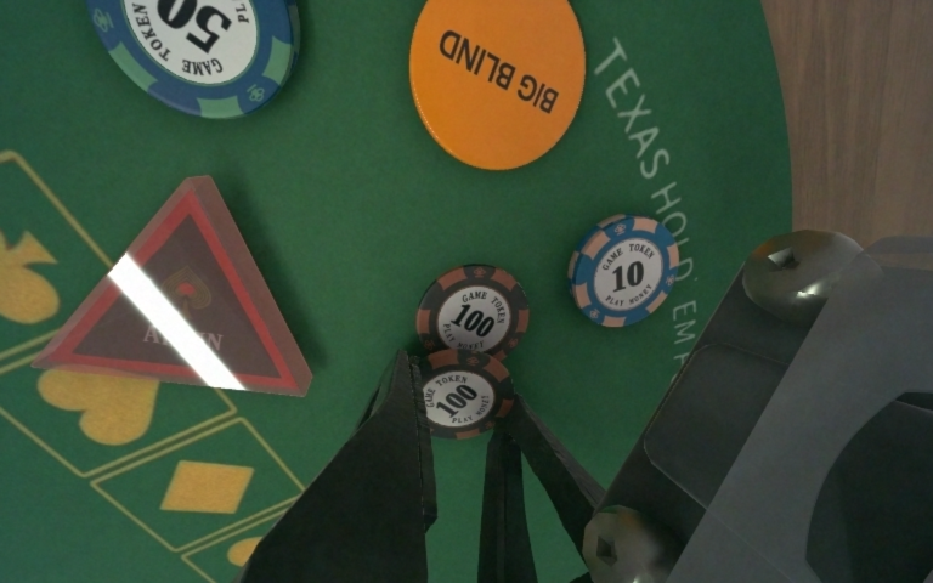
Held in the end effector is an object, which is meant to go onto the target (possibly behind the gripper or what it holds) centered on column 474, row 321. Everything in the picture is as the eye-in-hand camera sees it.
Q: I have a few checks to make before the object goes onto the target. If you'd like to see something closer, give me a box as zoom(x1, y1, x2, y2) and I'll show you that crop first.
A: zoom(340, 220, 650, 530)
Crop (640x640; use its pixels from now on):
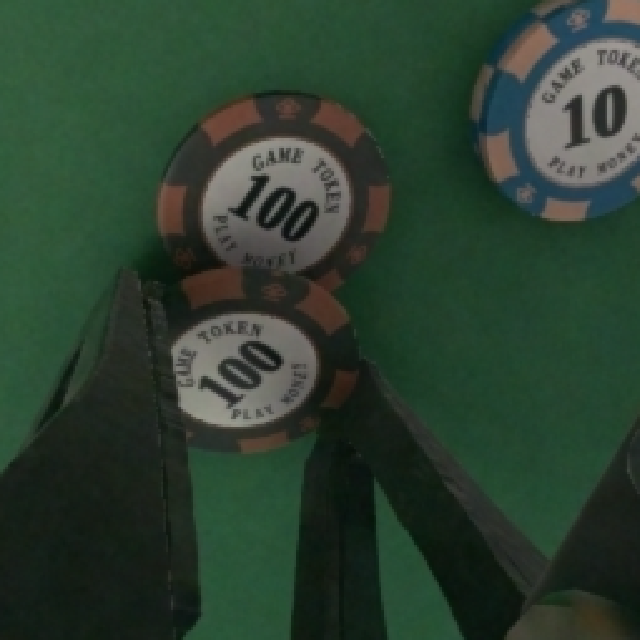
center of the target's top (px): [278, 210]
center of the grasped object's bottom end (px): [240, 358]
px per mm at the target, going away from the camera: 5.3
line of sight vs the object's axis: 44.4 deg
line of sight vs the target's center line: 28.6 deg
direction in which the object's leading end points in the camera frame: [-0.08, -0.47, 0.88]
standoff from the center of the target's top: 6 mm
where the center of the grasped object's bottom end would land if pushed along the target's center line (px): [235, 337]
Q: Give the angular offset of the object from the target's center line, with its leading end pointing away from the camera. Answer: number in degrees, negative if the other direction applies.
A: -5.0
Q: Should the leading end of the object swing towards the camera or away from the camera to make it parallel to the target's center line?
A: away
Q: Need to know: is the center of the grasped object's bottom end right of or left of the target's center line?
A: left
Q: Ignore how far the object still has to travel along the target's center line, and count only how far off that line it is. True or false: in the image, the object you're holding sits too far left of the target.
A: True
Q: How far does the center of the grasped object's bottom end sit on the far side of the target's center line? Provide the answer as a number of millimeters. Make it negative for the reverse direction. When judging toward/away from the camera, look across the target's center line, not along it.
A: 21
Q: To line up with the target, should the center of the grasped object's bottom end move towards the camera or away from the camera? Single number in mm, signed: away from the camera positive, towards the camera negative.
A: -21
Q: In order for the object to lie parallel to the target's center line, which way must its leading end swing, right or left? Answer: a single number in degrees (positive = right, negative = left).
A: -8.1
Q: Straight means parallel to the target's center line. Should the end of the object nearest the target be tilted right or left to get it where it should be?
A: left
